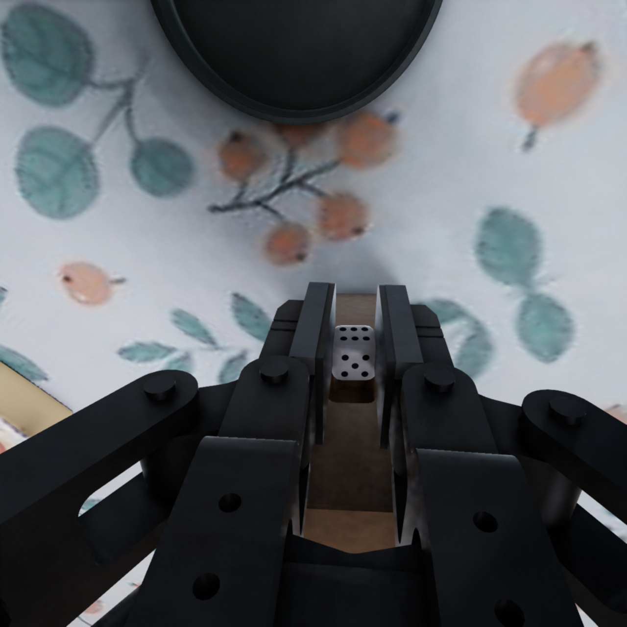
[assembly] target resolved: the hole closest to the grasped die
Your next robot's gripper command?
Turn the grasped die 4 degrees clockwise, as seen from its rear end. Move the grasped die 4.9 mm away from the camera. Then slide it straight in.

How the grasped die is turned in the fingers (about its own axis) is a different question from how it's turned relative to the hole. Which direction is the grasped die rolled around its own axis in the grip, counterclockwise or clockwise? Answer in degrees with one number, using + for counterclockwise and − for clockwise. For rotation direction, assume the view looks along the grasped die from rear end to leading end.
5
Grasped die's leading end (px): x=352, y=370
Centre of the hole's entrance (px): x=351, y=386
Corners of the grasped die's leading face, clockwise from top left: x=331, y=358, x=371, y=358, x=375, y=383, x=332, y=383
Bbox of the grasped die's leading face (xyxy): [331, 358, 375, 383]
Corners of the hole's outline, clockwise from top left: x=328, y=371, x=374, y=372, x=376, y=403, x=326, y=402
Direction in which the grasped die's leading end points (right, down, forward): [0.01, 0.86, 0.51]
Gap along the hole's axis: 10.0 mm
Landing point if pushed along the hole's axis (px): x=352, y=397
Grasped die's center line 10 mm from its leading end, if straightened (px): x=353, y=340
